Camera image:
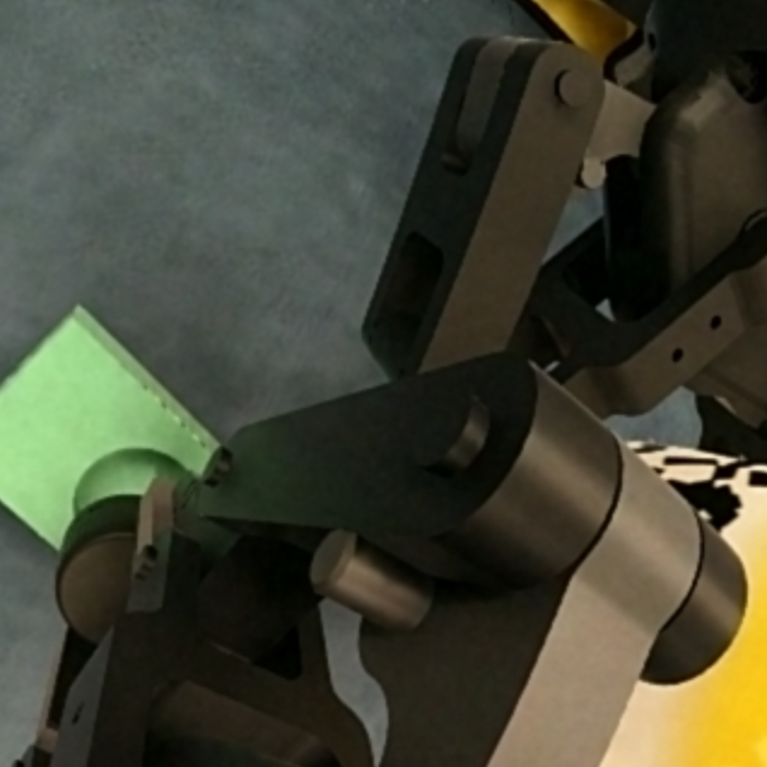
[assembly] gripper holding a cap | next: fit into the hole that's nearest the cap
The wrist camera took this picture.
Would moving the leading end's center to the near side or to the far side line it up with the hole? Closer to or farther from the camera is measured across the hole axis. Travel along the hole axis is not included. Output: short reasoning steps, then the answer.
Leading end at (128, 554), hole at (136, 507)
Gap along the axis ≈ 20.9 mm
Pushed straight in, it lands at (128, 513)
Its miss has a component of 5.9 px to the far side
Scale that way ≈ 3.77 px/mm
Offset = 5.9 / 3.77 = 1.6 mm
Final answer: near side
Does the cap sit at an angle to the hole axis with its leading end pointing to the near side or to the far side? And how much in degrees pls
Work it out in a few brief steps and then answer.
If it were straight, the cap would be seen about 28° from end-on
It's seen about 28° from end-on
Its back end leans 28 - 28 = 0°
Final answer: 0 degrees
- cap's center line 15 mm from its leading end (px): (127, 591)
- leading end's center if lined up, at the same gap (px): (137, 548)
